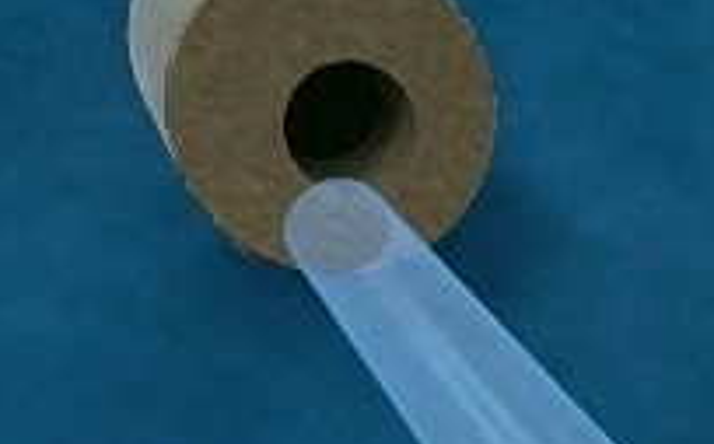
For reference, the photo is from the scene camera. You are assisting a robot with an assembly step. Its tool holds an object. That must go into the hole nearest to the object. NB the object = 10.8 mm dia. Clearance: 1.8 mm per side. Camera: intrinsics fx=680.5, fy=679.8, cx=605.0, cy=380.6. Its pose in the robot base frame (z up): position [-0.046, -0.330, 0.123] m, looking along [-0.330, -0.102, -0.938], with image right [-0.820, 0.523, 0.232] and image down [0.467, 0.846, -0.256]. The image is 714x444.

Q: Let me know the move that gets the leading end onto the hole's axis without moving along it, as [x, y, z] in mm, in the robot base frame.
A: [-6.8, -3.0, 4.3]

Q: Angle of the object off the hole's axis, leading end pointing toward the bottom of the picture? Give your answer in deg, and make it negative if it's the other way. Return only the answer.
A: -3

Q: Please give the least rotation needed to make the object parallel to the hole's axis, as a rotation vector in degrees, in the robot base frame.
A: [3, 1, -1]

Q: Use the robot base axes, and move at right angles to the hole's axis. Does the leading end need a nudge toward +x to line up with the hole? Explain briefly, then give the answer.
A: Move to the right ≈ 6.1 mm, along [-0.99, 0.07, -0.11]
Move toward the bottom of the picture ≈ -6.1 mm, along [0.13, 0.57, -0.81]
x: 6.1 × -0.99 + -6.1 × 0.13 = -6.8 mm
Final answer: no

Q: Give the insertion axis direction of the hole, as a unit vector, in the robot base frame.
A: [0.00, -0.82, -0.57]

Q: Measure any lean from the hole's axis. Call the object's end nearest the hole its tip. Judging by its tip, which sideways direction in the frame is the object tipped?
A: Left

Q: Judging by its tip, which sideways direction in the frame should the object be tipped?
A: Right

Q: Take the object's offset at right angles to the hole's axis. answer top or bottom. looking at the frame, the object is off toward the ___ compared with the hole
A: bottom

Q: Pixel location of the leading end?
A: (339, 229)

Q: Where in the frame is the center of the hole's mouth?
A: (354, 131)

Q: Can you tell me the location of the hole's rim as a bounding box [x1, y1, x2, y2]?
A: [284, 60, 417, 194]

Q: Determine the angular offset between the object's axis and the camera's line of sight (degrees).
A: 32 deg

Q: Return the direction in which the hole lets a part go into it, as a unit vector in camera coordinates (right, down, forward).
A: [-0.56, -0.55, 0.62]

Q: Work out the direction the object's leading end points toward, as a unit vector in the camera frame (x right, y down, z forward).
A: [-0.58, -0.57, 0.58]

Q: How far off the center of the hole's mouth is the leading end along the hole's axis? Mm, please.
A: 9.0 mm

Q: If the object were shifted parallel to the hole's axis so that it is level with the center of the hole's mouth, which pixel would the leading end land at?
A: (313, 196)

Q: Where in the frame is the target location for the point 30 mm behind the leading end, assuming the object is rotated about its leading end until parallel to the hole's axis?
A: (464, 389)

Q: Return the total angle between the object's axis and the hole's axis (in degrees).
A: 3 deg
